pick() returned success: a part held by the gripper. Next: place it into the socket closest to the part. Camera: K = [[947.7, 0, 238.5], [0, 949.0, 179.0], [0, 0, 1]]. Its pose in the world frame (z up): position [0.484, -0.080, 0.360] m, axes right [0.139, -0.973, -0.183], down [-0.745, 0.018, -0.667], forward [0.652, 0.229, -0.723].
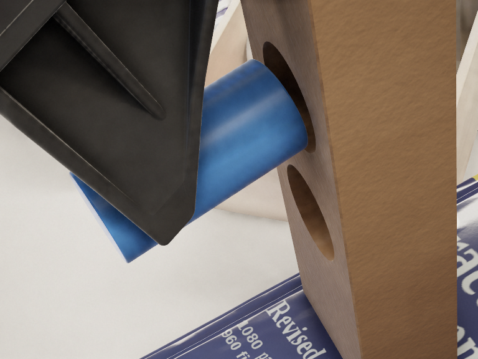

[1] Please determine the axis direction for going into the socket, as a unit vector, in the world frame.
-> [0.51, -0.86, 0.00]
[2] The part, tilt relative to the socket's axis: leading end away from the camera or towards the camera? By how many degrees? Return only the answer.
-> Away, 4 degrees
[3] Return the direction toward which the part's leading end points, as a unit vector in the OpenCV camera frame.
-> [0.82, -0.53, 0.19]
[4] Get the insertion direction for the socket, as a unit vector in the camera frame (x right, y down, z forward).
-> [0.91, -0.40, 0.14]
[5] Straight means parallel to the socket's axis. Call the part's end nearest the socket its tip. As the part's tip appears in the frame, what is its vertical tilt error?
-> Tip tilted up
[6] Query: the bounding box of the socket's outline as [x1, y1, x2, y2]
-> [262, 41, 315, 153]
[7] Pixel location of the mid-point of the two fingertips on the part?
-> (153, 204)
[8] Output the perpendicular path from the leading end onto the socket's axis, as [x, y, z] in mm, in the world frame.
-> [0.1, 0.0, 0.3]
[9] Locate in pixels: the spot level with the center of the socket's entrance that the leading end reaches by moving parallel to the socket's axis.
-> (288, 98)
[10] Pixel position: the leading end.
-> (278, 103)
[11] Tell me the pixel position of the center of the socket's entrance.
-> (288, 98)
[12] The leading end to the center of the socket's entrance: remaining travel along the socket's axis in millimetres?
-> 3.3 mm
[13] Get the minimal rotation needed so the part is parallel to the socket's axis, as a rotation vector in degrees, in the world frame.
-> [3, 2, -9]
